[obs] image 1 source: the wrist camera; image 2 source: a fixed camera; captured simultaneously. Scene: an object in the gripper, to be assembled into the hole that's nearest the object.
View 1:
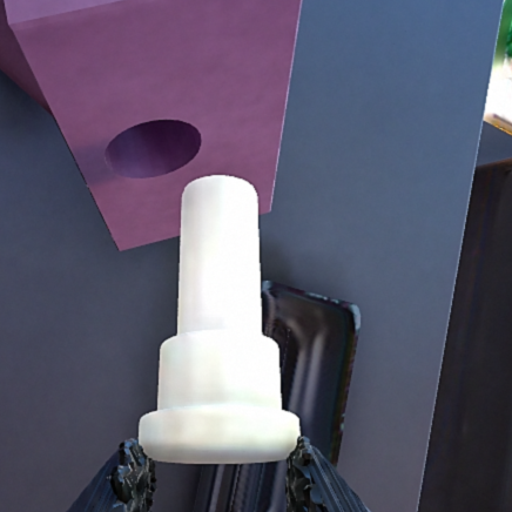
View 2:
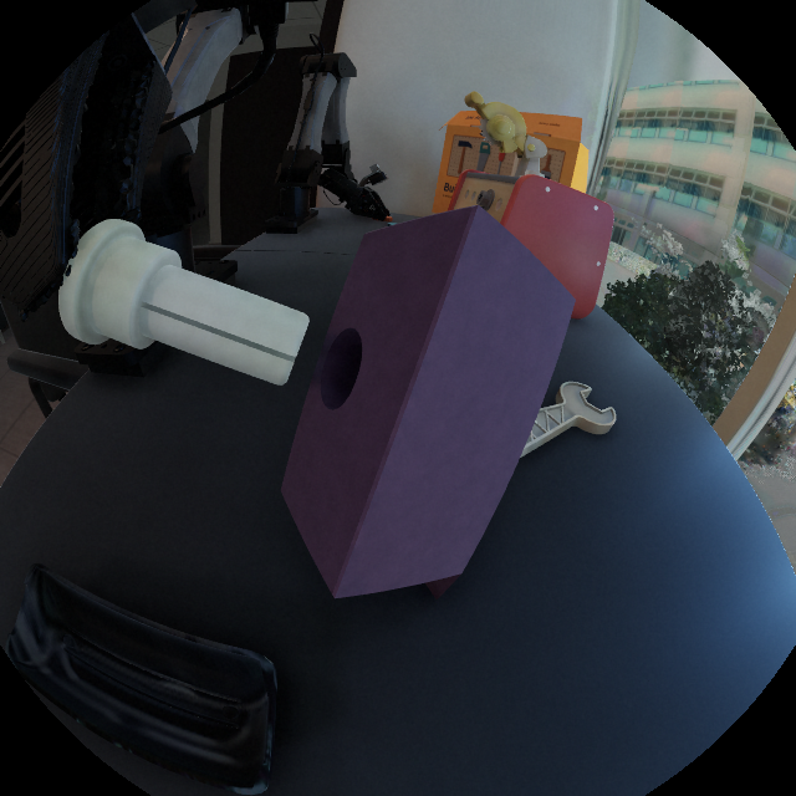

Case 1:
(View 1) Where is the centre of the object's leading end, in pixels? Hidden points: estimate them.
(219, 193)
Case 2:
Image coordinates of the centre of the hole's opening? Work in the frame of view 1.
(154, 151)
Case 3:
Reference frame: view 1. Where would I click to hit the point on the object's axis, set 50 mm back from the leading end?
(219, 454)
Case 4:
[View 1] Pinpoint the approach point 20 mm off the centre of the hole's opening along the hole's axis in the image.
(176, 232)
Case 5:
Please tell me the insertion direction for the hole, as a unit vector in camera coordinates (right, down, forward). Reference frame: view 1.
[-0.28, -0.89, 0.37]
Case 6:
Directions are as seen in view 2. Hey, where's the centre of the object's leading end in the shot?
(297, 351)
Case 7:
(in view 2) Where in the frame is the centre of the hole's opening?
(339, 368)
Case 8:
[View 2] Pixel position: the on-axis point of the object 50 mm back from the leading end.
(96, 278)
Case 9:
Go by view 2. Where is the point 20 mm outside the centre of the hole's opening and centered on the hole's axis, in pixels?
(262, 346)
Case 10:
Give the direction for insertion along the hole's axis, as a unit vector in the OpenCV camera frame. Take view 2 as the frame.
[0.78, 0.20, 0.59]
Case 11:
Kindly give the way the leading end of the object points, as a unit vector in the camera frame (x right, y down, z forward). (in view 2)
[0.88, 0.32, 0.36]
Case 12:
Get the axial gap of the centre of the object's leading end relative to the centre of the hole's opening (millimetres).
15 mm
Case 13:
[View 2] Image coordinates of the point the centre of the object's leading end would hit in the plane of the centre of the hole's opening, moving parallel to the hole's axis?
(359, 369)
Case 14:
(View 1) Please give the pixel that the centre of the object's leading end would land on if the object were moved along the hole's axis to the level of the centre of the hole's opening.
(200, 133)
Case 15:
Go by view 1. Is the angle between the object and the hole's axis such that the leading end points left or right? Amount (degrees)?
right, 15.3°
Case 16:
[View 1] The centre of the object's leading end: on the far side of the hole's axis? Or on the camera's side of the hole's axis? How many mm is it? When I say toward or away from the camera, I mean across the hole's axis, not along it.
camera's side, 1 mm
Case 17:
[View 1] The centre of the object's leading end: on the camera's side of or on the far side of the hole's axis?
camera's side
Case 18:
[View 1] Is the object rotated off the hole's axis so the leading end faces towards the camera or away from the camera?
away
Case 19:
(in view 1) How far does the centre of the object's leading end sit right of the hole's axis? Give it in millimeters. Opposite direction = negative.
11
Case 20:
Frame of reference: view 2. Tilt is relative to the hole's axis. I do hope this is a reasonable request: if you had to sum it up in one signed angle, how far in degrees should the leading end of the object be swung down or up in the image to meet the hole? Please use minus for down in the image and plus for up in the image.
+4.6°
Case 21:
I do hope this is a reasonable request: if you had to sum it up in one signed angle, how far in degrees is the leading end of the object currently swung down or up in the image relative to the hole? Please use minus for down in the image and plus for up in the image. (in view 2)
-4.6°
